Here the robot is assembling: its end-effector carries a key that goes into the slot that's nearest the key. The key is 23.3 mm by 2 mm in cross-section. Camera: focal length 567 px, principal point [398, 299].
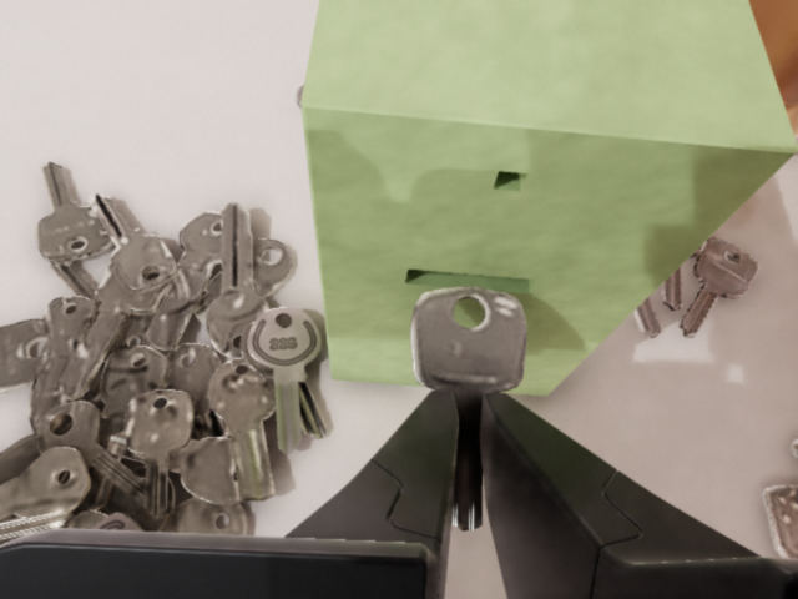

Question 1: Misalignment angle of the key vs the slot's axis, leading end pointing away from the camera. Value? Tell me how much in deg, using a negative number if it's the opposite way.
-16
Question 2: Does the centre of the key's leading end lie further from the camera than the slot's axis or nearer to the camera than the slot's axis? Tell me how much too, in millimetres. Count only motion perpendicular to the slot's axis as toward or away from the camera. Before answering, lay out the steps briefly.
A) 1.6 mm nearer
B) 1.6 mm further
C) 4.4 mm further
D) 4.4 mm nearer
Leading end at [469, 286], slot at [471, 281]
Gap along the axis ≈ 3.6 mm
Pushed straight in, it lands at [469, 271]
Its miss has a component of 10.4 px nearer to the camera
Scale that way ≈ 2.35 px/mm
Offset = 10.4 / 2.35 = 4.4 mm
Final answer: D
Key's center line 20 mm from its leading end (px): [468, 386]
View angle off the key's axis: 77 degrees
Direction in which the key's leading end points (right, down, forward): [0.04, -0.98, 0.19]
